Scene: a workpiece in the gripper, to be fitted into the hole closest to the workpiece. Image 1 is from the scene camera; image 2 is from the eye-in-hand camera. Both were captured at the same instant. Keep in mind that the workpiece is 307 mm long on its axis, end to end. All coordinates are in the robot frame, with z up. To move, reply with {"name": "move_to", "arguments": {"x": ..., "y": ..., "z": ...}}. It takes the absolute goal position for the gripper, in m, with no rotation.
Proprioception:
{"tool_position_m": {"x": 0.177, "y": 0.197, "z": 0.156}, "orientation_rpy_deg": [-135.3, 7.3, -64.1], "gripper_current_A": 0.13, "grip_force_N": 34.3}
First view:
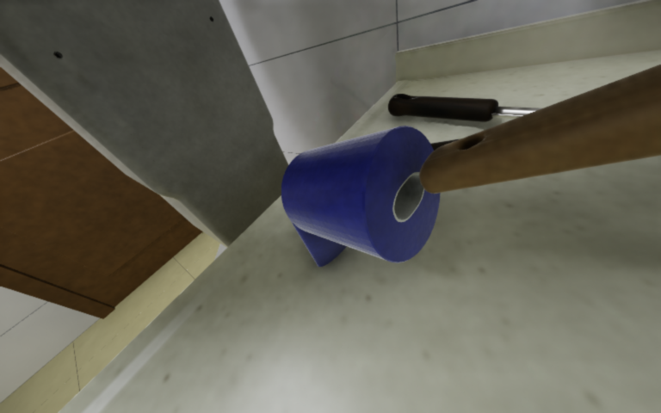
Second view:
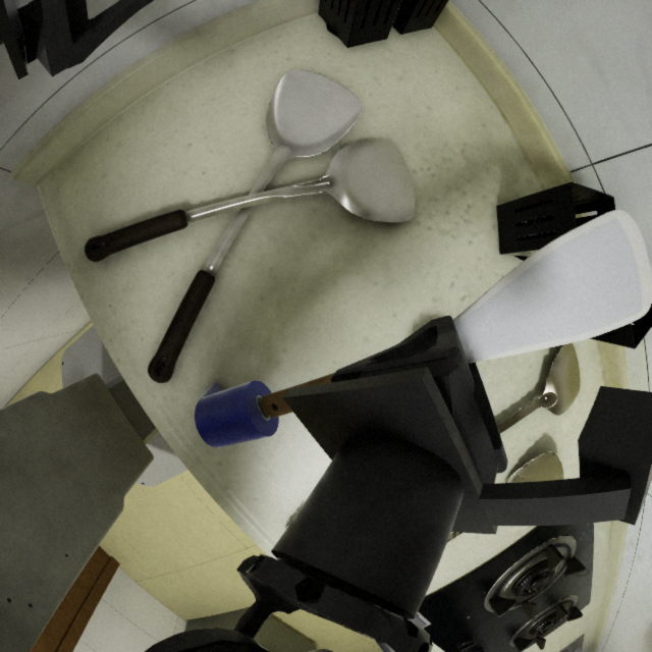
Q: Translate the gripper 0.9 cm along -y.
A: {"name": "move_to", "arguments": {"x": 0.177, "y": 0.188, "z": 0.156}}
